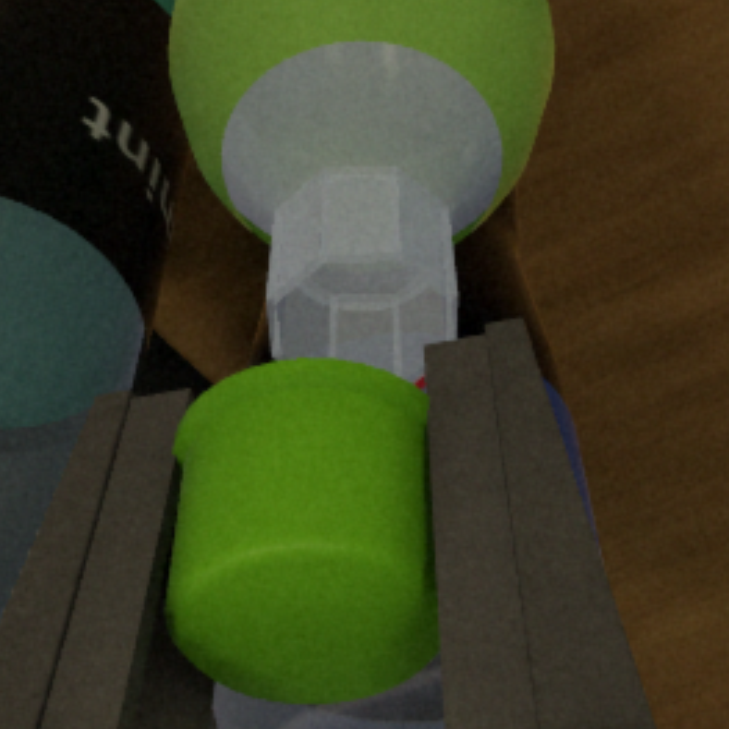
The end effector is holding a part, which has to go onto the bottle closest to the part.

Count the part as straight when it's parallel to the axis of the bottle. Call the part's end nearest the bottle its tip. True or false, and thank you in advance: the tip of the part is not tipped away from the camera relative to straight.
True
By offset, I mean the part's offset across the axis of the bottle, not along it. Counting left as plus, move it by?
-5.7 mm
